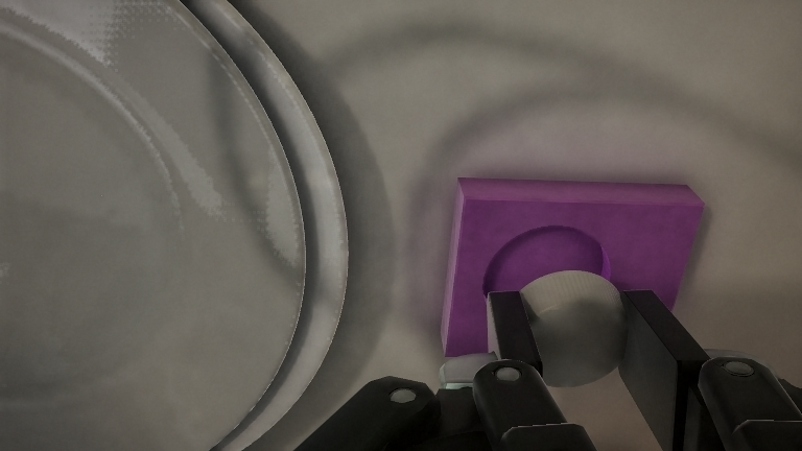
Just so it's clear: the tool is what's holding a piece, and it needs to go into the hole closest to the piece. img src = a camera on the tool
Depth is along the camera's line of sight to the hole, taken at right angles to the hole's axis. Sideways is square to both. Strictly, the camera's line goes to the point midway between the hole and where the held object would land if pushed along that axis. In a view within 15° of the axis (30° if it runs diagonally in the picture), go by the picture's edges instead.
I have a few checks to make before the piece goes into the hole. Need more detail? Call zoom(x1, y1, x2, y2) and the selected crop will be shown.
zoom(430, 190, 650, 410)
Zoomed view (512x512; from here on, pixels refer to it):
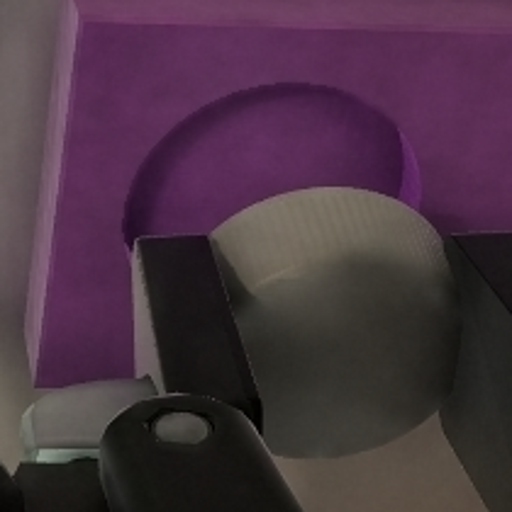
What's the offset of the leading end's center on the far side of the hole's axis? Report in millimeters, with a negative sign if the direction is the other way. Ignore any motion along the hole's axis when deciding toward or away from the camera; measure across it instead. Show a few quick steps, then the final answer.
Leading end at (310, 298), hole at (271, 214)
Gap along the axis ≈ 18.6 mm
Pushed straight in, it lands at (266, 200)
Its miss has a component of 14.3 px closer to the camera
Scale that way ≈ 7.2 px/mm
Offset = 14.3 / 7.2 = 2.0 mm
So: -2.0
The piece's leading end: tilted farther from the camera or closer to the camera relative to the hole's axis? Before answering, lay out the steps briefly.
Leading end at (310, 298)
10 mm back along its center line: (334, 364)
If it were straight, that would be at (337, 359)
The difference has a component of 3.5 px farther from the camera
At about 7.85 px/mm, that's 3.5 / 7.85 = 0.4 mm
Its back end leans asin(0.4 / 10) = 2° that way, so its leading end points closer to the camera
So: closer
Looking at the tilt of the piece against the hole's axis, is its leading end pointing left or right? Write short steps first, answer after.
Leading end at (310, 298)
10 mm back along its center line: (334, 364)
If it were straight, that would be at (337, 359)
The difference has a component of 5.0 px left
At about 10.38 px/mm, that's 5.0 / 10.38 = 0.5 mm
Its back end leans asin(0.5 / 10) = 3° that way, so its leading end points right
So: right
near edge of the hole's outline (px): (220, 97)
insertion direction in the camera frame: [-0.06, -0.48, 0.87]
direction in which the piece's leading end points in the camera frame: [-0.04, -0.53, 0.84]
